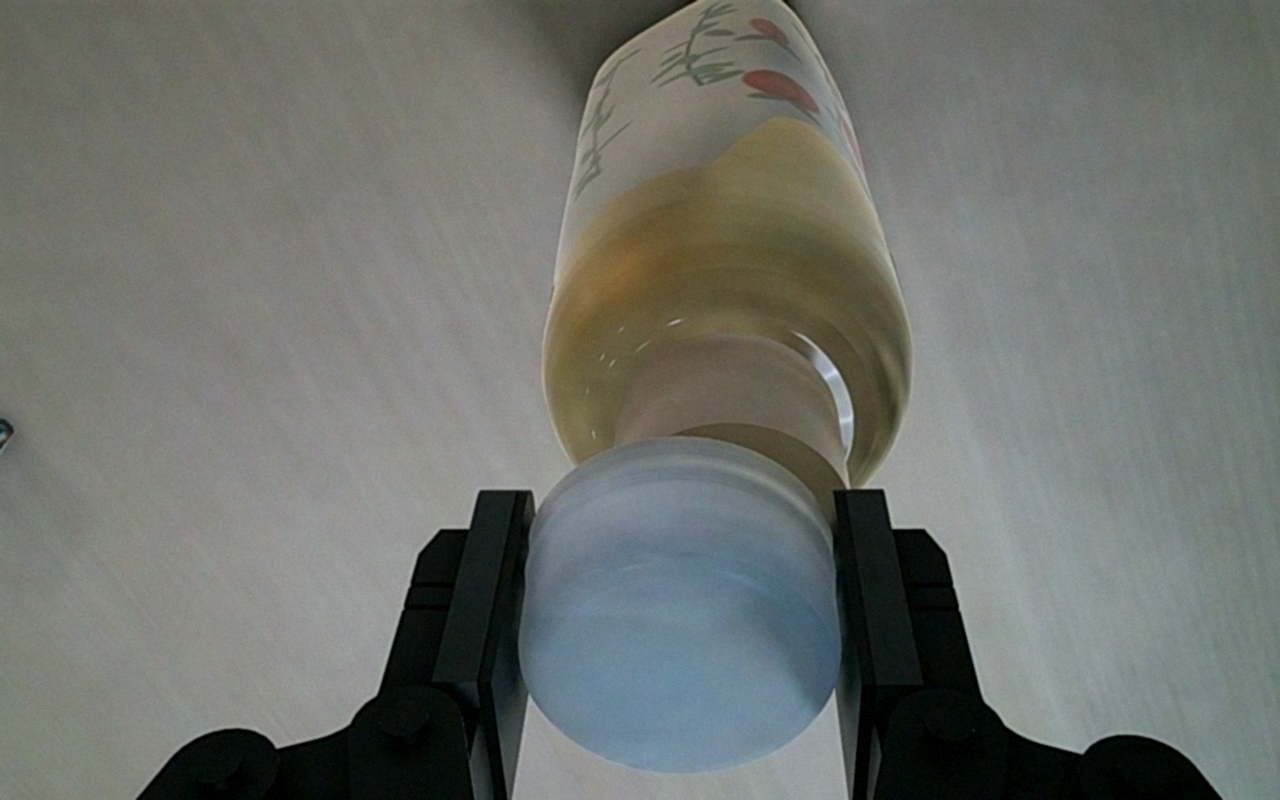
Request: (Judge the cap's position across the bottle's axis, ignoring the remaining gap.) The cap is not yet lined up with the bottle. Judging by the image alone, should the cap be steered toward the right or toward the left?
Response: Toward the right
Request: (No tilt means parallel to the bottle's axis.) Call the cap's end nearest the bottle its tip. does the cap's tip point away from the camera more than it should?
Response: no
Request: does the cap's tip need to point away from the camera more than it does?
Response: yes
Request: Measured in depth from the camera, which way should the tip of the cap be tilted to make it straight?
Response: Away from the camera
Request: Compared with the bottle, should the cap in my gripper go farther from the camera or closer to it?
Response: It should go farther from the camera.
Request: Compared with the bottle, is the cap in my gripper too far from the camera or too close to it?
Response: It's too close to the camera.
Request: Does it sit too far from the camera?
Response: No.
